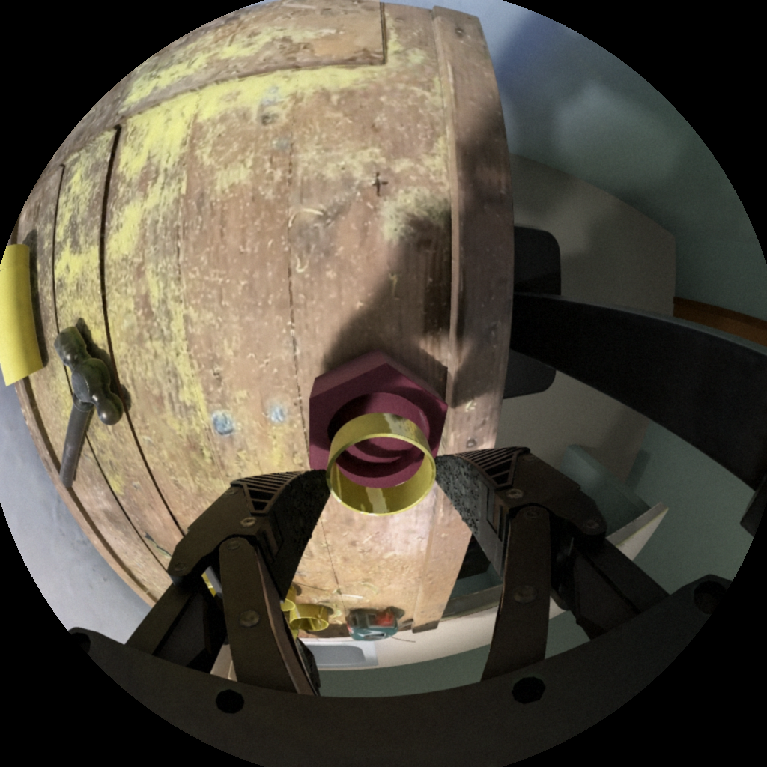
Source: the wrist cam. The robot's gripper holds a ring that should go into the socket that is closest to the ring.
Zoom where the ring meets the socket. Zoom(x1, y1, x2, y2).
zoom(290, 360, 450, 520)
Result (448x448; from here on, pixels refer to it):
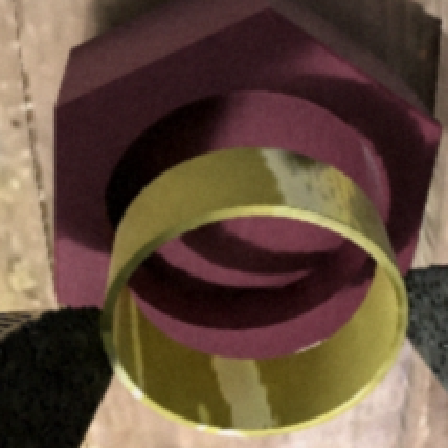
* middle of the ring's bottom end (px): (251, 265)
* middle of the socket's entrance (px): (245, 221)
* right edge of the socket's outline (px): (382, 187)
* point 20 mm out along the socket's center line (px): (259, 278)
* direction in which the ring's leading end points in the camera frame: [-0.06, -0.37, 0.93]
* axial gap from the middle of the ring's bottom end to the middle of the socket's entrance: 12 mm
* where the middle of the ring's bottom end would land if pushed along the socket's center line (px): (243, 231)

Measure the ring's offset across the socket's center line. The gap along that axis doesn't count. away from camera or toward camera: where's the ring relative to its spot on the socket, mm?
away from camera, 2 mm

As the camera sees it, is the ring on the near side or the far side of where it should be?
the far side

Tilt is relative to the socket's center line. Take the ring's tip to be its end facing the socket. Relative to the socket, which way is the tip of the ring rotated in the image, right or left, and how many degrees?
Right, 5 degrees

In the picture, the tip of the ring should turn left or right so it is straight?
left
